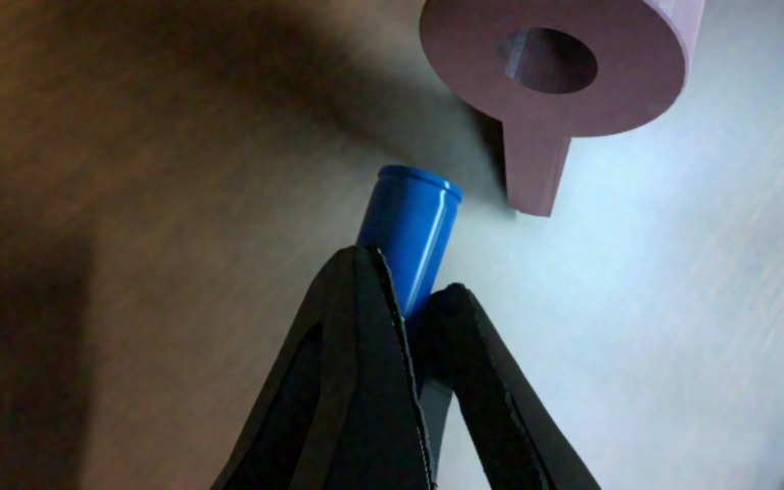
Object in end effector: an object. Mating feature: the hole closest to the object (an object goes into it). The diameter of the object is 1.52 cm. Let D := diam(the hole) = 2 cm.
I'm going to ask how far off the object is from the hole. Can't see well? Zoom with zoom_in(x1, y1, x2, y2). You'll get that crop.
zoom_in(190, 0, 660, 470)
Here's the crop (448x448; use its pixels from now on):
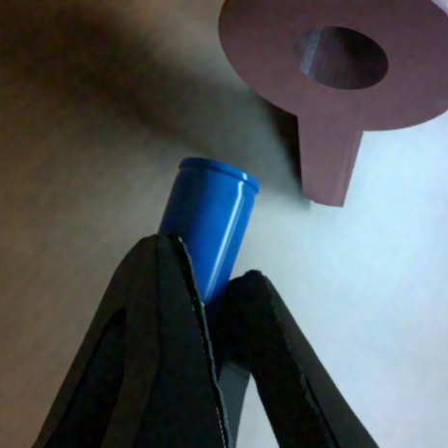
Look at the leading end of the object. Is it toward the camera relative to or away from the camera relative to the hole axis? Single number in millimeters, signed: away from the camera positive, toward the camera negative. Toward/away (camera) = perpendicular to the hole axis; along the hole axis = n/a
-6.2
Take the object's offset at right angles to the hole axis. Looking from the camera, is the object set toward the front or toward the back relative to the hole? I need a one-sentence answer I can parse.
It is set toward the front.
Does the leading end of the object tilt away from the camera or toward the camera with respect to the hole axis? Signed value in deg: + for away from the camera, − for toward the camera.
-10
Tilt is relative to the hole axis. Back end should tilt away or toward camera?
toward
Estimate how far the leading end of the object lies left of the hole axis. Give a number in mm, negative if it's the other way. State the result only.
14.8
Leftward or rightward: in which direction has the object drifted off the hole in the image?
Leftward
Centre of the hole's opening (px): [339, 59]
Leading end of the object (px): [220, 174]
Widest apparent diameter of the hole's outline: 98 px
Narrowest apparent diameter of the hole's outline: 61 px
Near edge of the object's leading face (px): [221, 162]
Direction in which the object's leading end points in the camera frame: [0.31, -0.94, 0.17]
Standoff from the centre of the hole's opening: 35.7 mm
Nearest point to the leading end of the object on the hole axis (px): [292, 212]
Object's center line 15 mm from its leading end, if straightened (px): [194, 248]
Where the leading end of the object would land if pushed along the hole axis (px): [274, 19]
